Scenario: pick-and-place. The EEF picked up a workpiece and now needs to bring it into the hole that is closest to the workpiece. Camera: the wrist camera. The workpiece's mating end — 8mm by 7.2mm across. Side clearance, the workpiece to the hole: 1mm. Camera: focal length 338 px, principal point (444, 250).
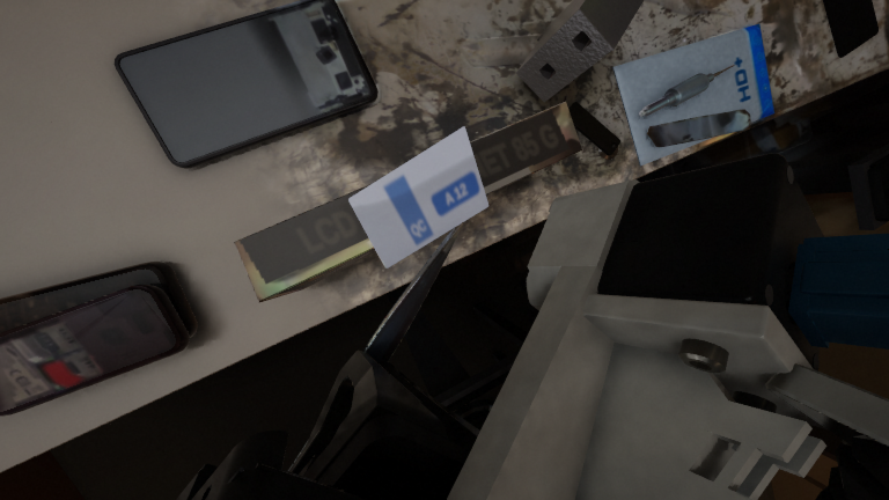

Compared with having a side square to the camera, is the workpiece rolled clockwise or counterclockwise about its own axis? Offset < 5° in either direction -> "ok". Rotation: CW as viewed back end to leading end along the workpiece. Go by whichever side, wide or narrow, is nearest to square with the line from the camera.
clockwise
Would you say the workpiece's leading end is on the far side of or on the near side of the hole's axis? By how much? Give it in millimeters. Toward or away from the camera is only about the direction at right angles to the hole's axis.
far side, 6.2 mm
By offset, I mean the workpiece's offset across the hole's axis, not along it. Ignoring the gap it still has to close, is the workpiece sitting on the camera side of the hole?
No
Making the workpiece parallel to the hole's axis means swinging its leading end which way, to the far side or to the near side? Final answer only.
far side
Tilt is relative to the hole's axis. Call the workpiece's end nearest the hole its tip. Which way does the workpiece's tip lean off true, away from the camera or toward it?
Toward
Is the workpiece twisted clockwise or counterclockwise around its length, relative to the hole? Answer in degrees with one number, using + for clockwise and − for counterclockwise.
2
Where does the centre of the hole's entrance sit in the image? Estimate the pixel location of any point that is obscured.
(581, 41)
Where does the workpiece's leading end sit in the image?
(460, 222)
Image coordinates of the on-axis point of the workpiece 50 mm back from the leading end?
(405, 309)
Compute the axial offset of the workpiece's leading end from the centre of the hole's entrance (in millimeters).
140.5 mm
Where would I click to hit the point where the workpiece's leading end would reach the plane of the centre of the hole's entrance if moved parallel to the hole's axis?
(575, 49)
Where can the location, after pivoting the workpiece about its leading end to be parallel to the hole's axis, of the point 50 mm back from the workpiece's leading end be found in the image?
(404, 307)
